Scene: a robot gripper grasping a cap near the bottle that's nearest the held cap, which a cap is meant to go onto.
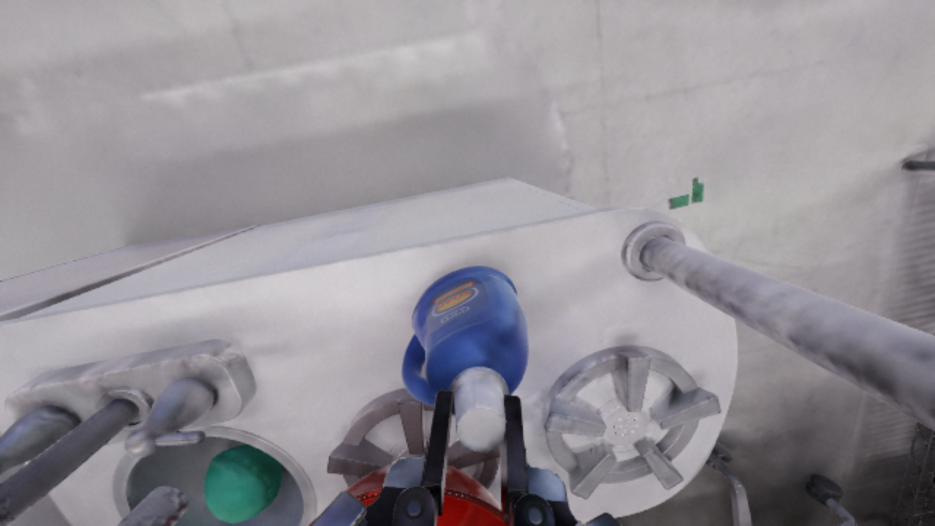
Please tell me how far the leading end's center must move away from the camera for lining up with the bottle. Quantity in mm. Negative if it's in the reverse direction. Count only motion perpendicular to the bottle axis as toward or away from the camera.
0
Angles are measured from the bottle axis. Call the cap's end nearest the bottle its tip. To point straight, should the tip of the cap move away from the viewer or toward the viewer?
toward
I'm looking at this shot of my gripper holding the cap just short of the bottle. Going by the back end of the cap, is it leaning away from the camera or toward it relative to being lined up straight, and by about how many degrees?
Toward the camera, 6°
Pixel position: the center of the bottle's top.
(478, 388)
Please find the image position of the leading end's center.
(478, 393)
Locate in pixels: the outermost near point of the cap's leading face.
(474, 366)
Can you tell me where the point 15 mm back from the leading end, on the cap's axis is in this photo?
(480, 415)
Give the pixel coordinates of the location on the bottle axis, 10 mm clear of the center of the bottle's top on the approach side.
(480, 404)
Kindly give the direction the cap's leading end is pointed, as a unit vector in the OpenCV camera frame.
[-0.02, -0.19, 0.98]
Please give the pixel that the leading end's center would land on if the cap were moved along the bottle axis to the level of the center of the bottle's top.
(478, 389)
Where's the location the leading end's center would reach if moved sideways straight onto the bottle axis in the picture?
(479, 392)
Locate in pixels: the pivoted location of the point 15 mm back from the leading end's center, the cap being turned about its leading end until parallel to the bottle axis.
(482, 418)
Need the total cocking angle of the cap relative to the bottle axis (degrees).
7
